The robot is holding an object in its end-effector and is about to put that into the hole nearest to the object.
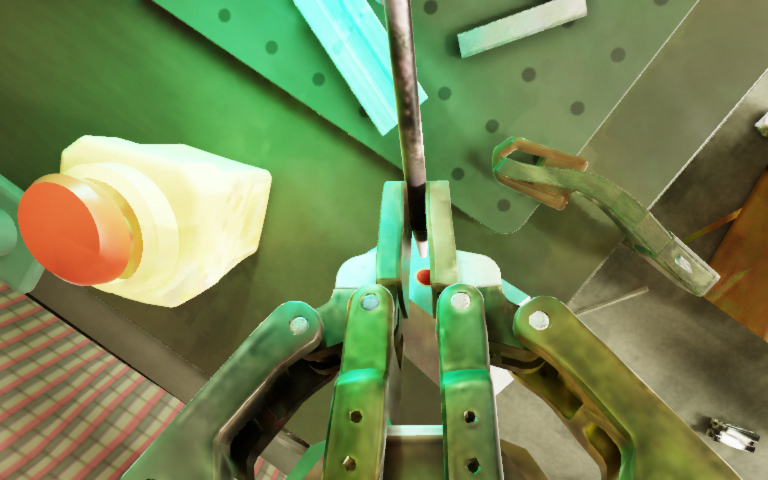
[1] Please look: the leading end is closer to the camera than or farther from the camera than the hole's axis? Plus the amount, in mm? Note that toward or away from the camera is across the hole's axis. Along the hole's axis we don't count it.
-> 3.8 mm farther

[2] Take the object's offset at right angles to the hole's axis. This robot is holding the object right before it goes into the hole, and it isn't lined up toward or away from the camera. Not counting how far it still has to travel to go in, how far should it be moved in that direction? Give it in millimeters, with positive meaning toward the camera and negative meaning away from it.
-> +3.8 mm
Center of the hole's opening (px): [428, 277]
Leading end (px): [423, 256]
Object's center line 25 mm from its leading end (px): [417, 196]
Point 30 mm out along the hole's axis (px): [420, 208]
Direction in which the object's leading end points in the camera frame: [0.13, 0.77, 0.62]
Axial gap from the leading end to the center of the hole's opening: 6.8 mm
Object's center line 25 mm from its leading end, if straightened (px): [416, 197]
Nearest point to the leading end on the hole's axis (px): [426, 263]
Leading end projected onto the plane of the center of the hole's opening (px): [424, 270]
